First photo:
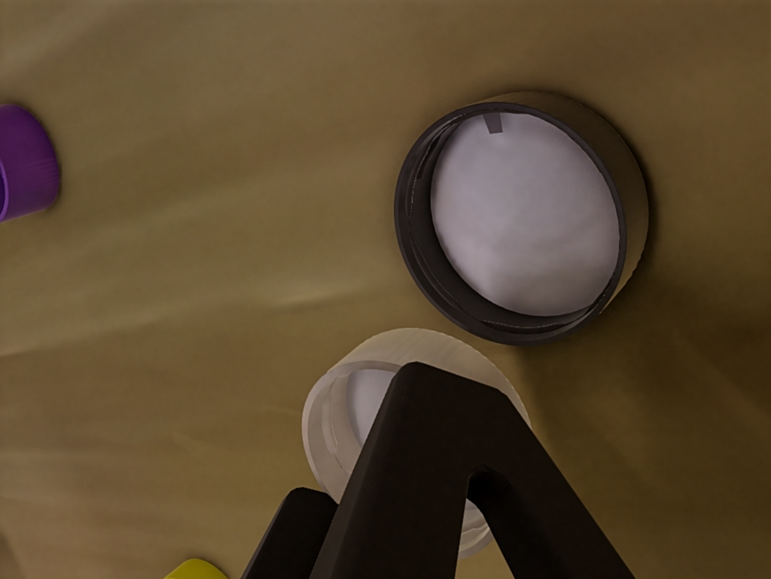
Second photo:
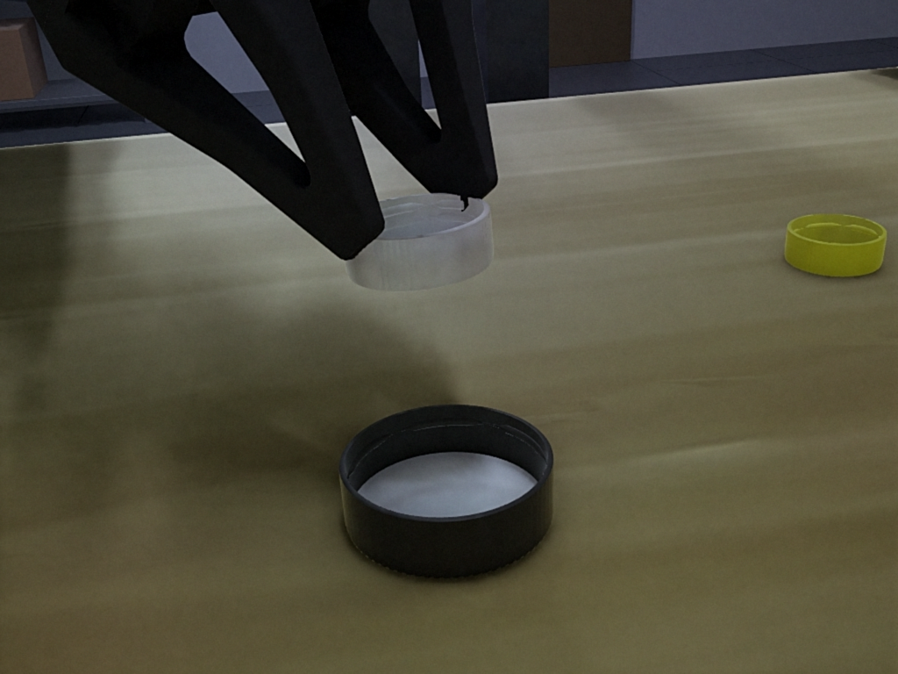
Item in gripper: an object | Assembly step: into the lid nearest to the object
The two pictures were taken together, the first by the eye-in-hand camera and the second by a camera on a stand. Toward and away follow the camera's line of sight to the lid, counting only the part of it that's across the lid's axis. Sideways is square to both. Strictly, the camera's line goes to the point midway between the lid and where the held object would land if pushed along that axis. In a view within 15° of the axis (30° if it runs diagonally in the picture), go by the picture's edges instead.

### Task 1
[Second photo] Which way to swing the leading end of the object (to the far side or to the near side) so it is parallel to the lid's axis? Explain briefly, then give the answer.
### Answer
Leading end at (420, 266)
10 mm back along its center line: (414, 219)
If it were straight, that would be at (417, 219)
The difference has a component of 0.7 px to the far side
At about 1.63 px/mm, that's 0.7 / 1.63 = 0.4 mm
Its tail end leans asin(0.4 / 10) = 2° that way, so its leading end points to the near side
So: Far side
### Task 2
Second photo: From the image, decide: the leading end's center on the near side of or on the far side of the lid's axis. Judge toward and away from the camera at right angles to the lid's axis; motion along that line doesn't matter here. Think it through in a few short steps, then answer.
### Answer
The second photo: leading end at (420, 266), lid at (446, 456)
The first photo: leading end at (433, 422), lid at (499, 230)
Let g be the gap along the axis, d the offset away from the second photo's camera, and s the offset to the right in the second photo
s ≈ -2.9 mm
In the second photo it looks 38.6 mm out along the axis: 0.84 g + 0.54 d = 38.6
In the first photo it looks 17.5 mm across the axis (down is positive): 0.88 d - 0.47 s = 17.5
Solving: g = 34.2 mm, d = 18.3 mm
So: Far side
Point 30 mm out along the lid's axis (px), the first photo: (409, 290)
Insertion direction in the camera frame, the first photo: [0.54, -0.34, 0.77]
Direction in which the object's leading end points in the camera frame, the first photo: [0.48, -0.38, 0.79]
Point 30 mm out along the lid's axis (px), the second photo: (438, 321)
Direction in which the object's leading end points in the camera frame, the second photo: [0.10, 0.91, 0.40]
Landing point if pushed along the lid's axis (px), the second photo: (429, 412)
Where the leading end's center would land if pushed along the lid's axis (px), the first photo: (529, 330)
